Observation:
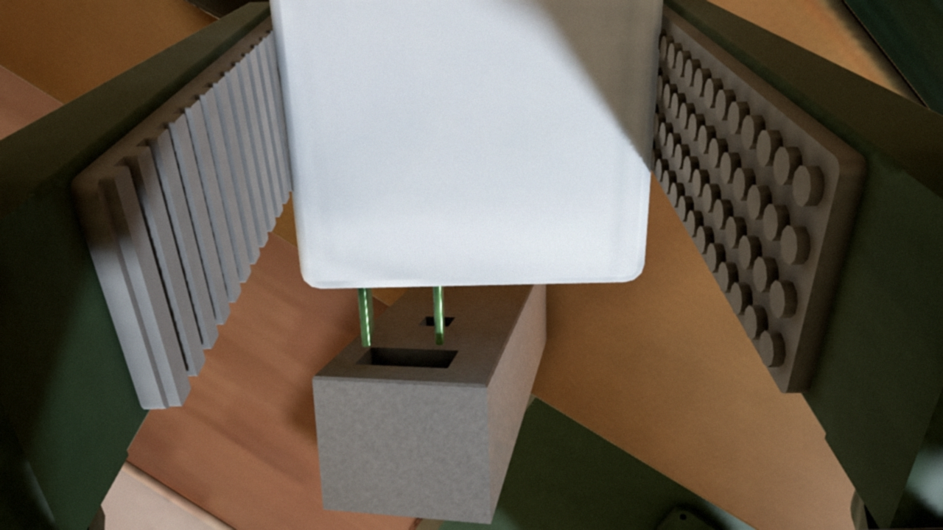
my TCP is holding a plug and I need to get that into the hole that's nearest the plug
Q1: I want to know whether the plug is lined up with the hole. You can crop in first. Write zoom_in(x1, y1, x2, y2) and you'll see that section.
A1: zoom_in(220, 80, 600, 460)
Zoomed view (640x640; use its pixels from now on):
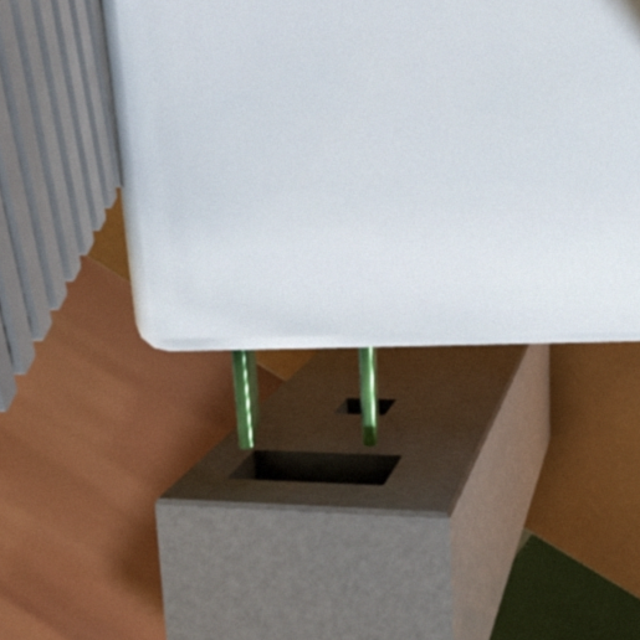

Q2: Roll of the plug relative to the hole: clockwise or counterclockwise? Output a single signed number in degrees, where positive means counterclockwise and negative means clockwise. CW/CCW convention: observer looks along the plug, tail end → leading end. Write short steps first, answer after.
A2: Across its leading end, its midline runs from [243, 436] to [378, 433]
Matched to the hole, that would run from [246, 430] to [376, 439]
So it's rolled about 12° counterclockwise
Answer: 12

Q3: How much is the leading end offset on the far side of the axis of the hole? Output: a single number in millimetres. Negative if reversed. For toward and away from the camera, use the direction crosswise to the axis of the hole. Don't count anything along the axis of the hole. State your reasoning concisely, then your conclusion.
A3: Leading end at [310, 434], hole at [316, 466]
Gap along the axis ≈ 4.3 mm
Pushed straight in, it lands at [312, 473]
Its miss has a component of 6.3 px towards the camera
Scale that way ≈ 3.23 px/mm
Offset = 6.3 / 3.23 = 2.0 mm
Answer: -2.0

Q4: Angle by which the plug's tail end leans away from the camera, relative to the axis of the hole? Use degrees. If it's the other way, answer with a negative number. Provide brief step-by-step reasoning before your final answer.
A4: If it were straight, the plug would be seen about 72° from end-on
It's seen about 63° from end-on
Its tail end leans 72 - 63 = 9° towards the camera, so its leading end points away from the camera
Answer: -9

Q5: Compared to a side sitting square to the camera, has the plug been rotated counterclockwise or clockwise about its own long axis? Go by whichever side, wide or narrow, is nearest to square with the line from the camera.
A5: clockwise

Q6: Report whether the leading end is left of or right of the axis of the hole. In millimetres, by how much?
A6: left, 0.4 mm

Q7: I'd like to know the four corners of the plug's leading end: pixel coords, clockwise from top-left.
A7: [247, 423], [378, 420], [377, 447], [239, 450]

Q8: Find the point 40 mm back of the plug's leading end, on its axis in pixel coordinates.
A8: [287, 52]

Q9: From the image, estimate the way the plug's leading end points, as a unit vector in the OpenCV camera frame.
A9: [0.02, 0.93, 0.36]

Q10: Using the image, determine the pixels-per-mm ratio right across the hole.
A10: 9.3

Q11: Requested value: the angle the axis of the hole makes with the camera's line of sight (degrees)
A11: 70 degrees

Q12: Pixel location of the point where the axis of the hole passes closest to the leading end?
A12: [314, 428]
